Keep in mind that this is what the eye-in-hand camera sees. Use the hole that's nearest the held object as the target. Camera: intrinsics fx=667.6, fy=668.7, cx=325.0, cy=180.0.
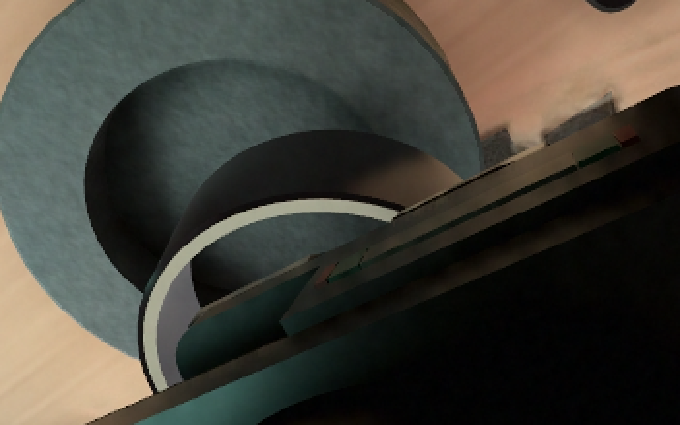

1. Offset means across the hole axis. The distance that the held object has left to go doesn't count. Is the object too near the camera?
No
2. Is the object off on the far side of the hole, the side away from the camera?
Yes
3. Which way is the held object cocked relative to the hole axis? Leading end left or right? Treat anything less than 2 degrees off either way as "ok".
right
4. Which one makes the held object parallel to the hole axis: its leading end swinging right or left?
left
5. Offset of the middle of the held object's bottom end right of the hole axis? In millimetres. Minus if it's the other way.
27.3
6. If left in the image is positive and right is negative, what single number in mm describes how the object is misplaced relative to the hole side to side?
-27.3 mm
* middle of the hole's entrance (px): [240, 208]
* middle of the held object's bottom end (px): [336, 280]
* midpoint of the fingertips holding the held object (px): [492, 260]
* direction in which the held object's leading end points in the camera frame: [0.07, -0.47, 0.88]
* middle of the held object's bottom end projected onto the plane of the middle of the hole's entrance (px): [336, 240]
